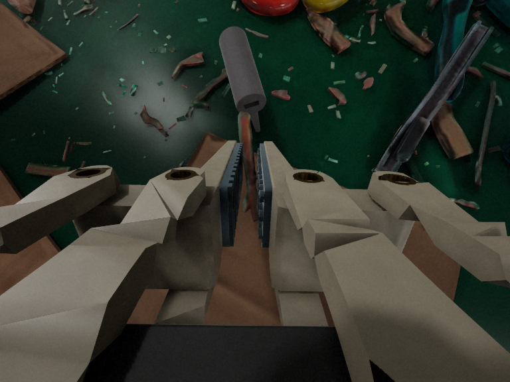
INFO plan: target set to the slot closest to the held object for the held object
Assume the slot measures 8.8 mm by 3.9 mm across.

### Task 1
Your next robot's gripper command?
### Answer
Tilt the held object's back end 9 degrees to the right and 10 degrees nearer to the camera, pivoting on its leading end. Shift the held object 5.4 mm to the right and 8.2 mm further from the camera. Then guide it straight in.
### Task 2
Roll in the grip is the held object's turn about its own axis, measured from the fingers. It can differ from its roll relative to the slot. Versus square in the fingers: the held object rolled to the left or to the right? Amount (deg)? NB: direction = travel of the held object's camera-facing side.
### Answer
Can't tell exactly from this view: somewhere between 15 degrees left and 15 degrees right. A closer look or another angle would help.
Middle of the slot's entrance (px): x=251, y=104
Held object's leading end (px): x=243, y=111
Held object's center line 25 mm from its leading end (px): x=248, y=158
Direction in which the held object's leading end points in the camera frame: [-0.11, -0.99, 0.05]
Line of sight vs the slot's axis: 54 degrees
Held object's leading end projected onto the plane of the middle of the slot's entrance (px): x=239, y=98
